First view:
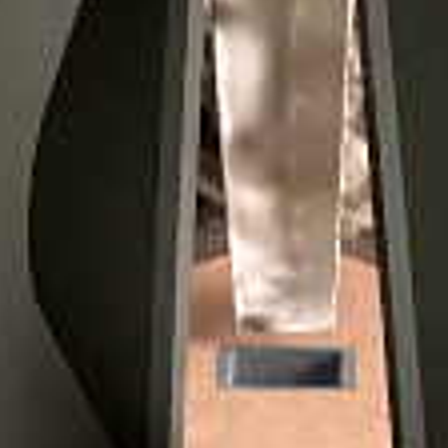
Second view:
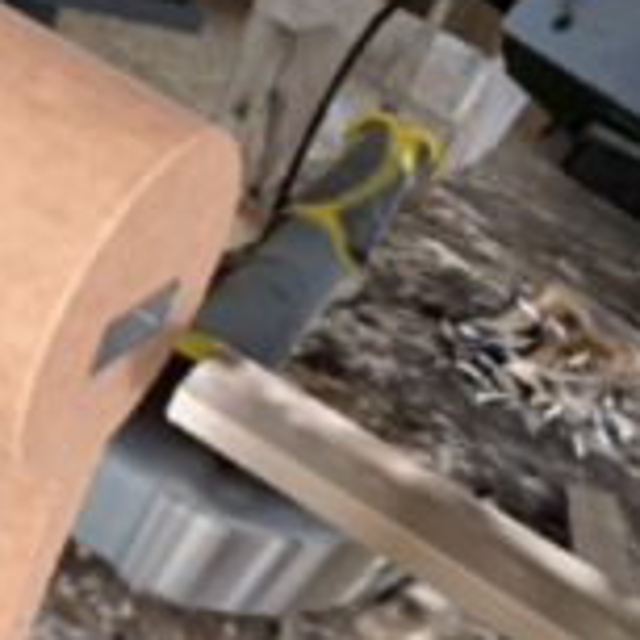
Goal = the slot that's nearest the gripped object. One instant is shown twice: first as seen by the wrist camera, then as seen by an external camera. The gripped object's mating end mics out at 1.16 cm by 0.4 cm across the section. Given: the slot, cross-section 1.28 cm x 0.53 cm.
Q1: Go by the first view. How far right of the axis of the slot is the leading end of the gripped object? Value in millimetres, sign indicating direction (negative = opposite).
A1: -0.2

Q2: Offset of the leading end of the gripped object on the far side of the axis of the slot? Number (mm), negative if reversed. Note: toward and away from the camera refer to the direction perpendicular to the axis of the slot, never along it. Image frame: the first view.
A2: 1.7

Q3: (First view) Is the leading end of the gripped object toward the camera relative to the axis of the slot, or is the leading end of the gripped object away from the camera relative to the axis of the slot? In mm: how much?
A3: Away, 1.7 mm

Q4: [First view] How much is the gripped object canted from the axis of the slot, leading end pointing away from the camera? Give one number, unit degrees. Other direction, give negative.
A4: 0
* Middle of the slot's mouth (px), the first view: [286, 367]
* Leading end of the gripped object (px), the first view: [284, 321]
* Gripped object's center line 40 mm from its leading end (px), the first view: [280, 48]
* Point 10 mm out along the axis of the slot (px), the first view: [286, 317]
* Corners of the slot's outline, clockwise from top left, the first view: [229, 348], [342, 349], [343, 386], [228, 385]
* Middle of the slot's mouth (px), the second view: [136, 326]
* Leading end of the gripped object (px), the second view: [188, 375]
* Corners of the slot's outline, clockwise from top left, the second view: [111, 325], [174, 283], [157, 326], [95, 371]
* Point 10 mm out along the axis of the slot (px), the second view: [219, 378]
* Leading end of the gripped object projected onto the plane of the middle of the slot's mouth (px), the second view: [131, 339]
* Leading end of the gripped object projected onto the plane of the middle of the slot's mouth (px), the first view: [284, 356]
